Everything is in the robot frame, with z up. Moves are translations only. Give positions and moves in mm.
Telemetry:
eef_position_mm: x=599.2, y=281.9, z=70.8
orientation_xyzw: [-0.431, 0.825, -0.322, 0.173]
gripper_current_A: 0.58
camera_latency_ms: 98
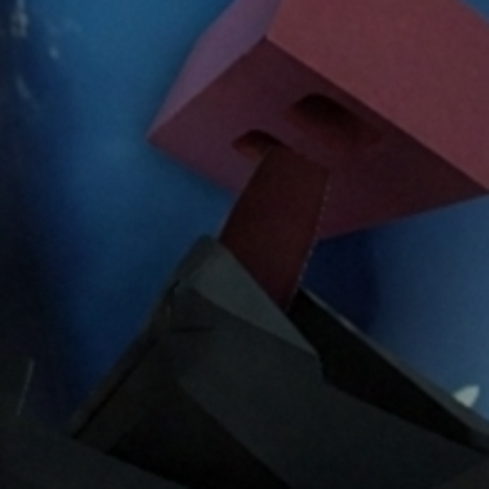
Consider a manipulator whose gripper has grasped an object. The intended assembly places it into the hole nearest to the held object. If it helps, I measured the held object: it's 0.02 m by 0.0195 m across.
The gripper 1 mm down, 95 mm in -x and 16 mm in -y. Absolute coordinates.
x=504.2, y=265.9, z=69.8
